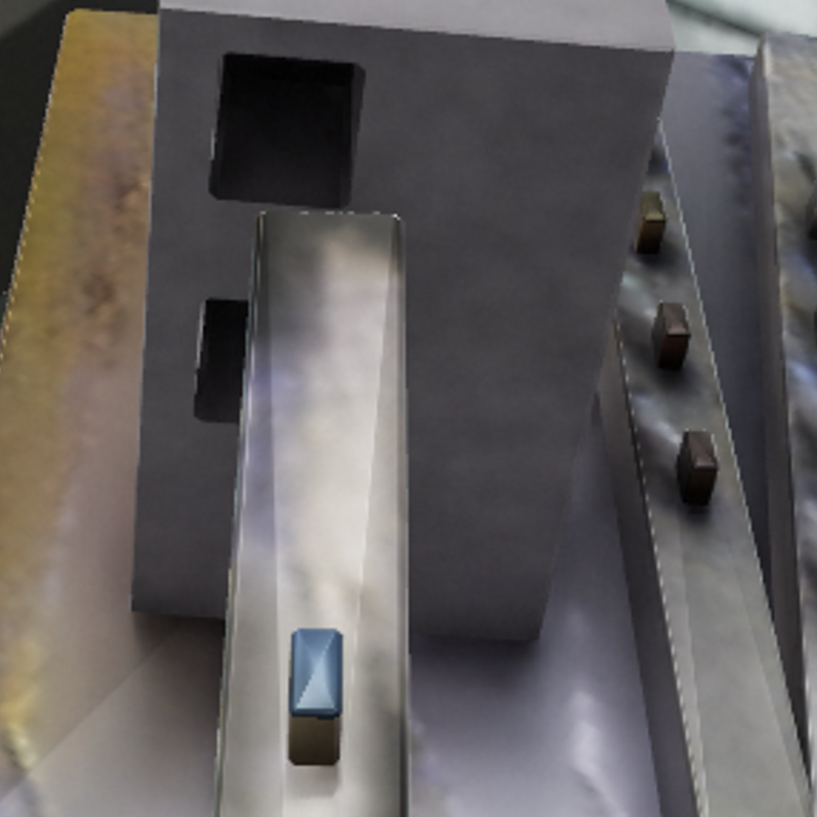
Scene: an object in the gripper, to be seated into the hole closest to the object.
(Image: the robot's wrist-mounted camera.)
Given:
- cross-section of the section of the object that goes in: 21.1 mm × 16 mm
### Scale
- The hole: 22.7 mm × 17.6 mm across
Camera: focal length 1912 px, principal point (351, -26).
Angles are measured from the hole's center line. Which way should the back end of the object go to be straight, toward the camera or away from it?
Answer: Toward the camera, by 6.1°.
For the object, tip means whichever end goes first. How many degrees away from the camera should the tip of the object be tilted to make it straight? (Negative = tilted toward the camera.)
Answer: 6.1°
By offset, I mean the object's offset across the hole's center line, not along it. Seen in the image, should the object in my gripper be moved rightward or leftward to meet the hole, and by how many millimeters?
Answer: Leftward, 5.8 mm
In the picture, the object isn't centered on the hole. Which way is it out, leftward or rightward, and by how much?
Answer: Rightward, 5.8 mm
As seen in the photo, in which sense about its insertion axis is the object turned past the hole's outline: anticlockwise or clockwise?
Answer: anticlockwise
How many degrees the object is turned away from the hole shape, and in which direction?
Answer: 3.7° counterclockwise
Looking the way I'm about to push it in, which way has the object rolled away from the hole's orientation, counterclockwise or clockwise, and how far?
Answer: Counterclockwise, 3.7°.
